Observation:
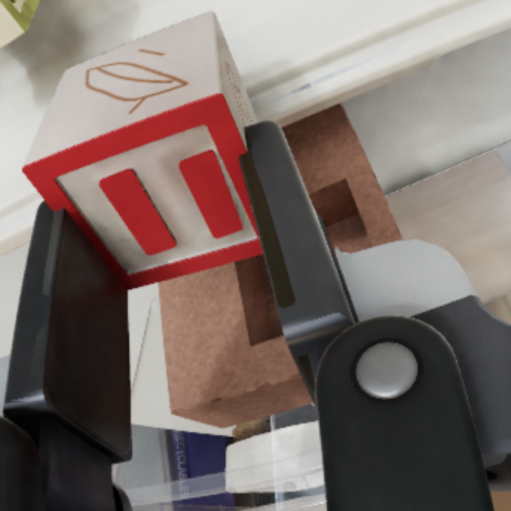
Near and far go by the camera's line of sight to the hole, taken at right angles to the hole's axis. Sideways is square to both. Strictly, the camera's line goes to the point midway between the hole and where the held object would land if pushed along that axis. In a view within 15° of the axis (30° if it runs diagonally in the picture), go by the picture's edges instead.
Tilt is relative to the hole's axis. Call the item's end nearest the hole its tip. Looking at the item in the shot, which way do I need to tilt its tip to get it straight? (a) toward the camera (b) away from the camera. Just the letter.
b
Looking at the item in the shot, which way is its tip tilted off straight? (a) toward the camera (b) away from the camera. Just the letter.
a
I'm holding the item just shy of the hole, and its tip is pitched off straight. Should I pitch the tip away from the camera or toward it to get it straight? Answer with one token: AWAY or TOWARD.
AWAY
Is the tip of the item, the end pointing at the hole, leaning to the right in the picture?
No
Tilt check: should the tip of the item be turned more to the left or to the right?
right
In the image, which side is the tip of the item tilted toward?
Left
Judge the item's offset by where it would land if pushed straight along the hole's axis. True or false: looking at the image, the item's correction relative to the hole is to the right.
True
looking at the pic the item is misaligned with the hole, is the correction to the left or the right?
to the right
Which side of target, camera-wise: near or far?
Near.
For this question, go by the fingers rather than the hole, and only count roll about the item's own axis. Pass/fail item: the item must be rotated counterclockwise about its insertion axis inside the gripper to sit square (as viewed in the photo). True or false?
True
